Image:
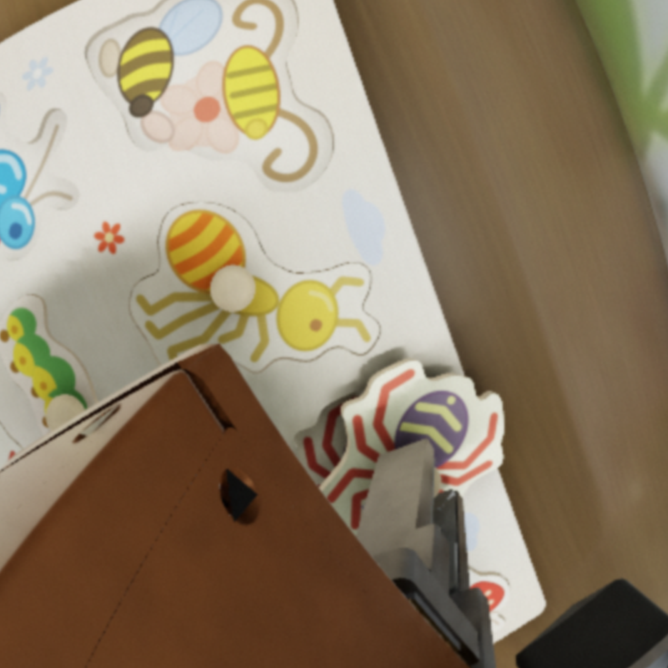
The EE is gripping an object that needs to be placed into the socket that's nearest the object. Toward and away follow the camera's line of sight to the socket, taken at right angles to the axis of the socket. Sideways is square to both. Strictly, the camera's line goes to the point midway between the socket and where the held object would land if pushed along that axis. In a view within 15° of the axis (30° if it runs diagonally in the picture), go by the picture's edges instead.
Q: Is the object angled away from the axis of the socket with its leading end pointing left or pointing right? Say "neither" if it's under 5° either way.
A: neither
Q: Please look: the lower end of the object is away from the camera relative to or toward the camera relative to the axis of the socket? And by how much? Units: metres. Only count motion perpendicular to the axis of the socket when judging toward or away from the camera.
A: toward, 0.0047 m
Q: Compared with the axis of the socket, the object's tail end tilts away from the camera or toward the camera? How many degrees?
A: 0°
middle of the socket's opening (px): (369, 482)
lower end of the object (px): (415, 456)
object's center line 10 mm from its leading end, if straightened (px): (427, 470)
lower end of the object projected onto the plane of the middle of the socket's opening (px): (405, 444)
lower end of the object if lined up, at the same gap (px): (377, 497)
